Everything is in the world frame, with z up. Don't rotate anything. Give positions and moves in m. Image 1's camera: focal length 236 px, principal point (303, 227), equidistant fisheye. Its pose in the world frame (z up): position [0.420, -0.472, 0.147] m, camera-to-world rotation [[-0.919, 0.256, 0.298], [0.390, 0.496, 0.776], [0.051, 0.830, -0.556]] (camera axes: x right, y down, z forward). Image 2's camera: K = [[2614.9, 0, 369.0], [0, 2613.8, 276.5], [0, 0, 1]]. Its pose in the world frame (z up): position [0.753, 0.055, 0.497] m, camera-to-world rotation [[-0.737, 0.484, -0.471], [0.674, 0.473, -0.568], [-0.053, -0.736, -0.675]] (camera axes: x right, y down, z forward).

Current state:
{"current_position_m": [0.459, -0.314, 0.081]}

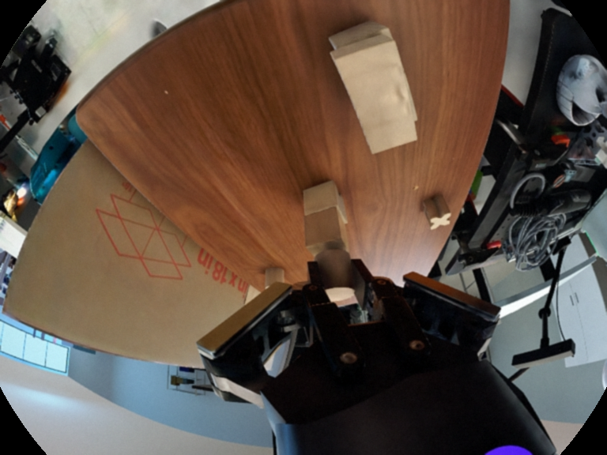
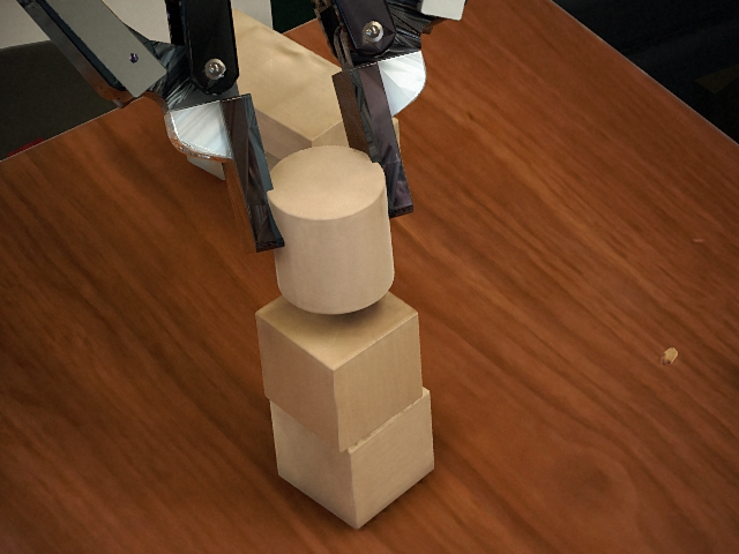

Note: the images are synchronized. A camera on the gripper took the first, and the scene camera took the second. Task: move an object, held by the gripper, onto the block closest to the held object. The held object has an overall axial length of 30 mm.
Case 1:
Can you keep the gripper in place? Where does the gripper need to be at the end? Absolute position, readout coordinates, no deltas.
[0.459, -0.314, 0.081]
